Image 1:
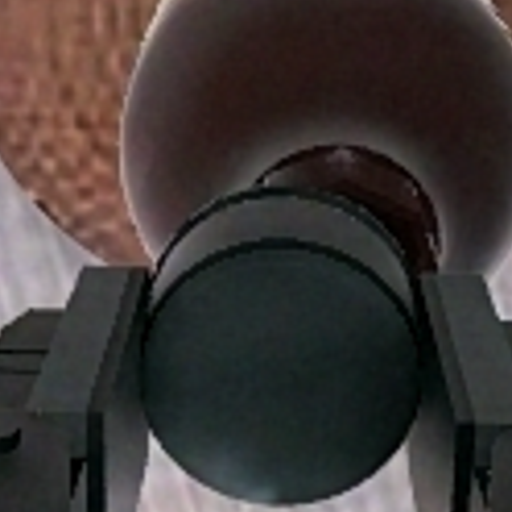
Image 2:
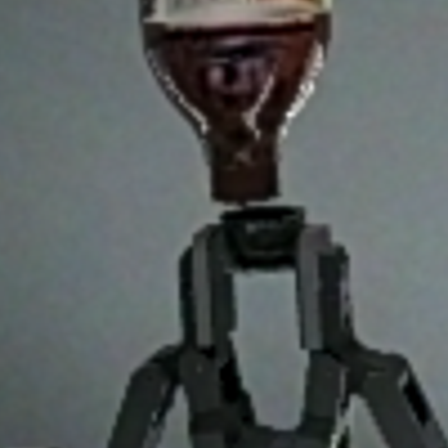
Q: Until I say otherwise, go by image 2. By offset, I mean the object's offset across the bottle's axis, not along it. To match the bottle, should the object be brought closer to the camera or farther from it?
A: Farther
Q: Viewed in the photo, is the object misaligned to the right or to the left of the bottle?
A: Right
